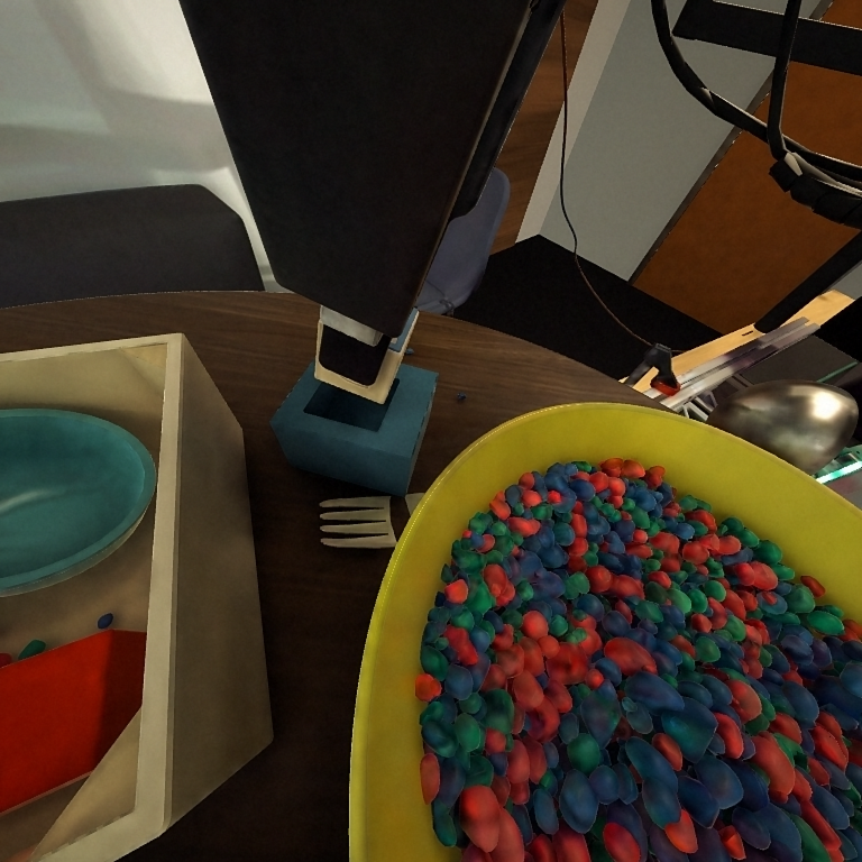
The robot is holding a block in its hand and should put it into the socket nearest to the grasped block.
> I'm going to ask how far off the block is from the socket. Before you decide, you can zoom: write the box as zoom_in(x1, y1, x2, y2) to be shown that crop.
zoom_in(230, 300, 440, 510)
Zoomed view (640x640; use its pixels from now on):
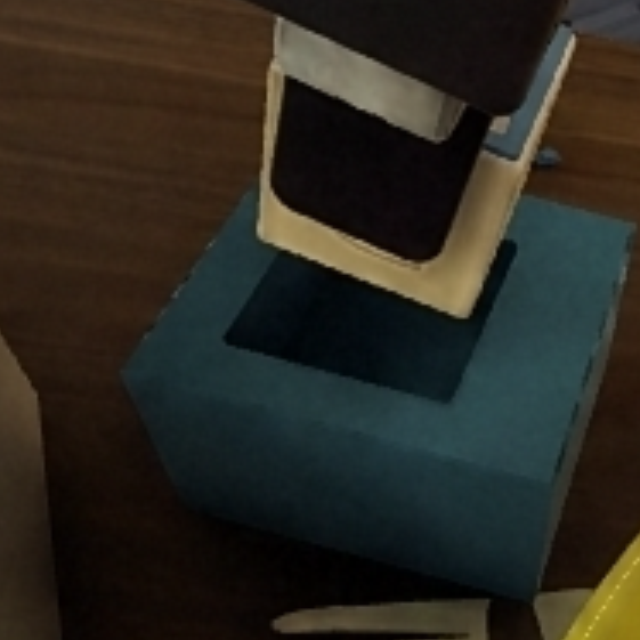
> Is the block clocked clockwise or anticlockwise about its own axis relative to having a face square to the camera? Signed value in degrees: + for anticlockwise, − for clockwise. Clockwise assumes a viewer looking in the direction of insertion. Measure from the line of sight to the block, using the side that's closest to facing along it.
-9.3
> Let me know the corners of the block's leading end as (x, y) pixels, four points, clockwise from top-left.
(337, 110), (522, 188), (468, 324), (254, 240)
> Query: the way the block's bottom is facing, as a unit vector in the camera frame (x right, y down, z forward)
[-0.34, 0.53, 0.78]
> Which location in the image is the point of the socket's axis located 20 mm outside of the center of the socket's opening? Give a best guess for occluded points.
(370, 188)
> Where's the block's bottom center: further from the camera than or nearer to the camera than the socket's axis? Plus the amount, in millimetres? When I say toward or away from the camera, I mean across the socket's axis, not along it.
further, 6 mm
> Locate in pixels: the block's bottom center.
(399, 212)
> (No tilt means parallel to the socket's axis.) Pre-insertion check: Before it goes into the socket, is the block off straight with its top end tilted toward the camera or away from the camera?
Its top end is tilted 3.9° toward the camera.
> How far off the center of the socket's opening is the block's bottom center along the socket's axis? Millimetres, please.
9 mm
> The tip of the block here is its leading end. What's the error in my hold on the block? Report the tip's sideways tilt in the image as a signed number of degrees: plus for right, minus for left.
-11.7°
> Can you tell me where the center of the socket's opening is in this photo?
(380, 289)
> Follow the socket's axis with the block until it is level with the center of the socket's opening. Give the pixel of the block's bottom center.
(402, 257)
